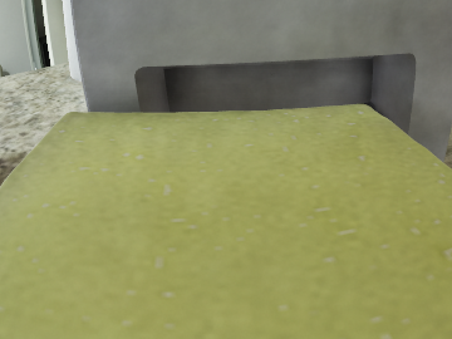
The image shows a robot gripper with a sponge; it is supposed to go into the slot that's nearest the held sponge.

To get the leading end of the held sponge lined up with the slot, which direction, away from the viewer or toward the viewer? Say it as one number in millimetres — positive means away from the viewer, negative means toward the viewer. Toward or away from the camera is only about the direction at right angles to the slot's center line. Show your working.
Leading end at [219, 152], slot at [283, 111]
Gap along the axis ≈ 12.9 mm
Pushed straight in, it lands at [221, 126]
Its miss has a component of 9.4 px away from the viewer
Scale that way ≈ 3.48 px/mm
Offset = 9.4 / 3.48 = 2.7 mm
Answer: -2.7

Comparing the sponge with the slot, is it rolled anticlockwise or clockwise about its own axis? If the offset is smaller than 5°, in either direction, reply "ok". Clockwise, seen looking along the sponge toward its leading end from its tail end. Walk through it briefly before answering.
Across its leading end, its midline runs from [73, 152] to [359, 139]
Matched to the slot, that would run from [75, 159] to [360, 132]
So it's rolled about 3° clockwise
Answer: ok

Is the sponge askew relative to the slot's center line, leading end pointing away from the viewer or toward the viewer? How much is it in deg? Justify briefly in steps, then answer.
If it were straight, the sponge would be seen about 32° from end-on
It's seen about 30° from end-on
Its tail end leans 32 - 30 = 2° toward the viewer, so its leading end points away from the viewer
Answer: 2° away
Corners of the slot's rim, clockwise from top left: [133, 67], [417, 50], [407, 140], [149, 160]
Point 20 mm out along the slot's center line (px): [296, 152]
